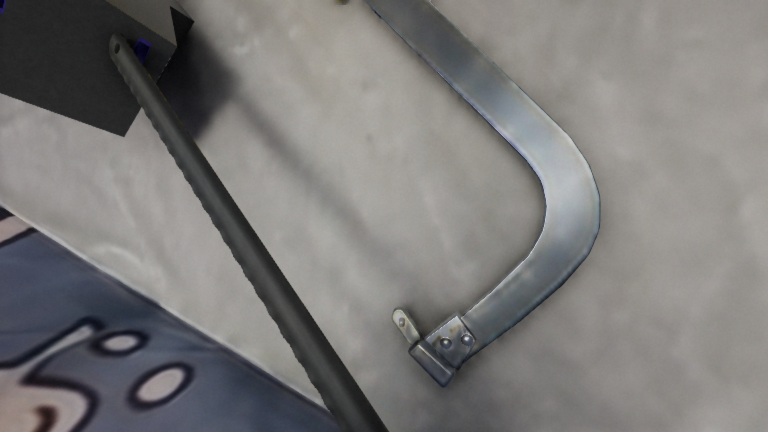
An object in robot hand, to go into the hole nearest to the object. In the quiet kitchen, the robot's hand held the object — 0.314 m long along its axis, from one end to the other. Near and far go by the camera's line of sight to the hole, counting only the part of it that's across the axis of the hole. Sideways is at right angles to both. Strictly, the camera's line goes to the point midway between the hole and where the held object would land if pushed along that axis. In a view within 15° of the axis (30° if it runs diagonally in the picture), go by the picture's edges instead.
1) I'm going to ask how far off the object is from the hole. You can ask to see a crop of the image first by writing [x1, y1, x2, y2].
[60, 0, 180, 120]
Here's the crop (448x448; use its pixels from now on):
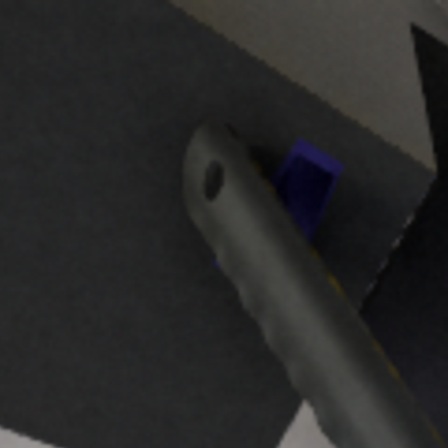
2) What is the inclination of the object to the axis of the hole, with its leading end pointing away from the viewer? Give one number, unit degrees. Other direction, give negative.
-3
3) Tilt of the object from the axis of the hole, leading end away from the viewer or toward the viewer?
toward
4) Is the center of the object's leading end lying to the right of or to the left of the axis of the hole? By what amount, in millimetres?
left, 7.7 mm
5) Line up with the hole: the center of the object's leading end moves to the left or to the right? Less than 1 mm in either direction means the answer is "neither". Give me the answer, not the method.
right
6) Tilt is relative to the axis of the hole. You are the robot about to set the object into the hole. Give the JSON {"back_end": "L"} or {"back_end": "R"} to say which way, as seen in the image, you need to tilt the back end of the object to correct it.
{"back_end": "L"}
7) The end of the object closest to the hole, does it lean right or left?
It leans left.
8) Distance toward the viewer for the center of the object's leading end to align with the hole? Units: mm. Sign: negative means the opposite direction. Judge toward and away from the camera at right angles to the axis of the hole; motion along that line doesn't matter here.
-4.8
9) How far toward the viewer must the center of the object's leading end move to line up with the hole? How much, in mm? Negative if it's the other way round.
-4.8
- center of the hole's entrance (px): [291, 222]
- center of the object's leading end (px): [193, 145]
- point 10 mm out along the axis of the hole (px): [290, 260]
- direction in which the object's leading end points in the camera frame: [-0.63, -0.73, 0.28]
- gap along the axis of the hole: 1.2 mm
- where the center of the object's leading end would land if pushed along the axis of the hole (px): [194, 141]
